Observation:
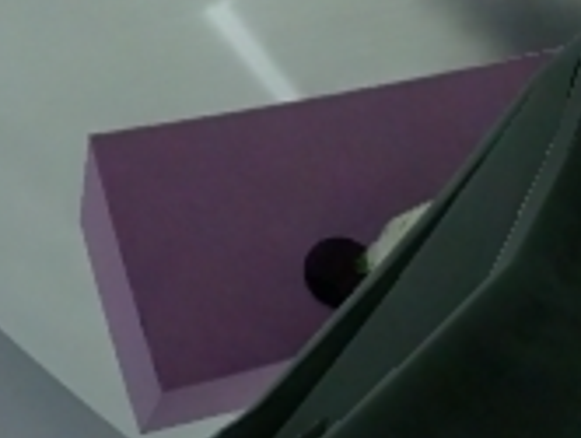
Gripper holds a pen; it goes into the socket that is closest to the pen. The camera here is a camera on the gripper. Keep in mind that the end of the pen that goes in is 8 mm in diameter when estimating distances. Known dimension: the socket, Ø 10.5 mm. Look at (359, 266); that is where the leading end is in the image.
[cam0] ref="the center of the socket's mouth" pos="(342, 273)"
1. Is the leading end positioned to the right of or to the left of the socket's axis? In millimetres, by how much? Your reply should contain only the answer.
Right, 2 mm

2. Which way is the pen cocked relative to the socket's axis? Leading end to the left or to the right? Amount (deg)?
Left, 6°
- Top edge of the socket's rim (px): (342, 236)
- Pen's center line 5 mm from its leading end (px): (375, 260)
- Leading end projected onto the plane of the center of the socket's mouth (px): (358, 267)
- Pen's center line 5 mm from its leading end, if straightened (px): (371, 252)
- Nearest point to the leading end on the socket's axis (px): (343, 271)
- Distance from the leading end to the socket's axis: 2 mm
